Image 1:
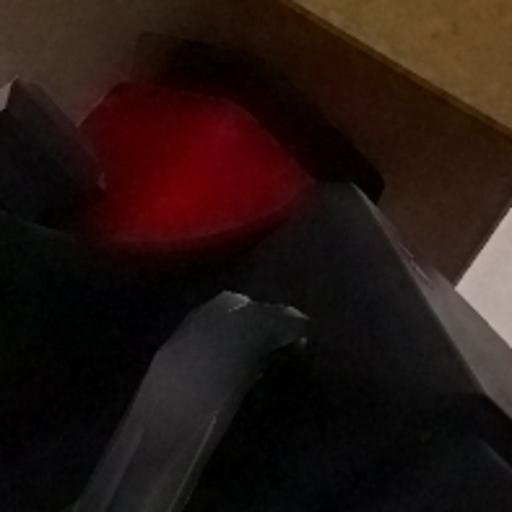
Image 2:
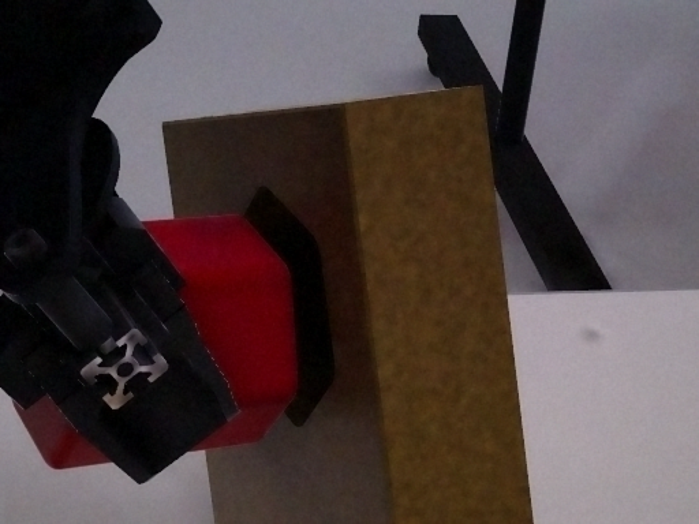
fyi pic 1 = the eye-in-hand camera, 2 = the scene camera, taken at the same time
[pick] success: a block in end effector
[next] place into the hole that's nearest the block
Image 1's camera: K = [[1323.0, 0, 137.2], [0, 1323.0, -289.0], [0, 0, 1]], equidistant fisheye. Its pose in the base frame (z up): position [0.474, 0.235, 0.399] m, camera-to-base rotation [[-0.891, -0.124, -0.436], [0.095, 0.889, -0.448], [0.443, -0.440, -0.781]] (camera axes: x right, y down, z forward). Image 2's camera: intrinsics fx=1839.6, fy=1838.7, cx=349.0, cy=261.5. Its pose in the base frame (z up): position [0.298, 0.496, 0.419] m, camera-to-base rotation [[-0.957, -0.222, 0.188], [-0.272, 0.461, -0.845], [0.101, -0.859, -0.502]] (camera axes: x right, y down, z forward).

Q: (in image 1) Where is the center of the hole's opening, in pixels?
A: (247, 147)
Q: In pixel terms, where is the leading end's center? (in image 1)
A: (219, 182)
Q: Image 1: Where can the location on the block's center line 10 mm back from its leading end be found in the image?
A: (181, 231)
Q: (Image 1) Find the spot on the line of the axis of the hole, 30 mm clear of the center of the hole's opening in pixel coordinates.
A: (122, 300)
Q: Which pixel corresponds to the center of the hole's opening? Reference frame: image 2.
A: (280, 306)
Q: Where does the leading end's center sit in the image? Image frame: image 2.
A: (254, 327)
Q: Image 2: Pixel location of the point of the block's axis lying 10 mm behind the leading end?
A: (205, 332)
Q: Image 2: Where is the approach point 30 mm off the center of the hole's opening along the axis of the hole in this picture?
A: (130, 333)
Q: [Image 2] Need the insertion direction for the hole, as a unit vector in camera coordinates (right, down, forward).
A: [0.89, -0.15, 0.44]
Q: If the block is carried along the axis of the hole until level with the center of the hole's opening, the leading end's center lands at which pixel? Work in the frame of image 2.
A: (281, 322)
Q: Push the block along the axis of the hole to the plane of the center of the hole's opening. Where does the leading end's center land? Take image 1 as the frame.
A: (241, 155)
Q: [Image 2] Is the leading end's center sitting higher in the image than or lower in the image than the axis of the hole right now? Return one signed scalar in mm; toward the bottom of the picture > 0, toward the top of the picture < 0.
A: 3.0
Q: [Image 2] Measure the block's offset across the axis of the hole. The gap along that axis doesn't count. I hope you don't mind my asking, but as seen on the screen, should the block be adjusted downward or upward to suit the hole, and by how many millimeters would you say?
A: Upward, 3.0 mm
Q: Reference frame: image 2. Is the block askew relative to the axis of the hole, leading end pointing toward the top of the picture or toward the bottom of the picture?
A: Down
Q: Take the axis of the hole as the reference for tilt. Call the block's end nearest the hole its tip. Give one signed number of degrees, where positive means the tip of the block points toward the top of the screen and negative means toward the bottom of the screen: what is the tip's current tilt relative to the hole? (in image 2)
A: -4
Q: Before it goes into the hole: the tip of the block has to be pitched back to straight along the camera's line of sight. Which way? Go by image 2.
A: Toward the lens
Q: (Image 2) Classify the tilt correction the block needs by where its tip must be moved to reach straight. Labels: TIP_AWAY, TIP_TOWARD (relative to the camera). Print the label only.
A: TIP_TOWARD
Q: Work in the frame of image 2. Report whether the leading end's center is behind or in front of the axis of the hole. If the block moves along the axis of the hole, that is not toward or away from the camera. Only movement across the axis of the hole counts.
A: Behind
